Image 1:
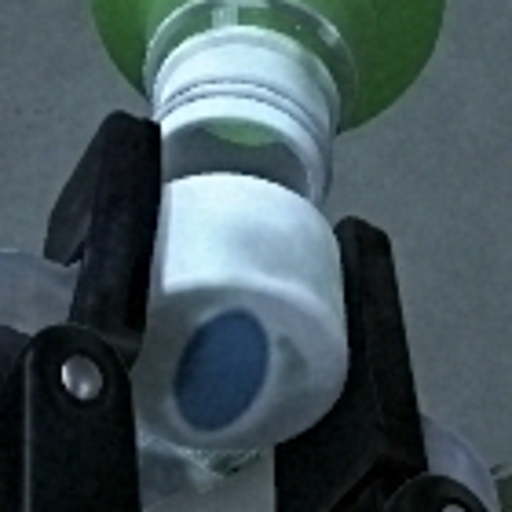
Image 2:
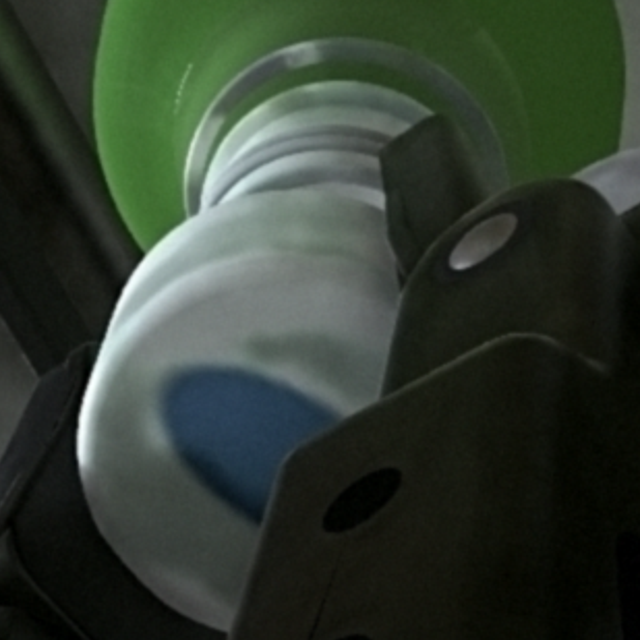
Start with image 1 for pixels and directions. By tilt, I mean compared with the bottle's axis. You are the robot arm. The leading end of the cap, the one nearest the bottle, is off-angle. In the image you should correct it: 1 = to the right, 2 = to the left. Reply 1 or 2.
1

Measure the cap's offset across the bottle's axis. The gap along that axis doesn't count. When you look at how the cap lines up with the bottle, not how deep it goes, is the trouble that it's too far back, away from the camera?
No
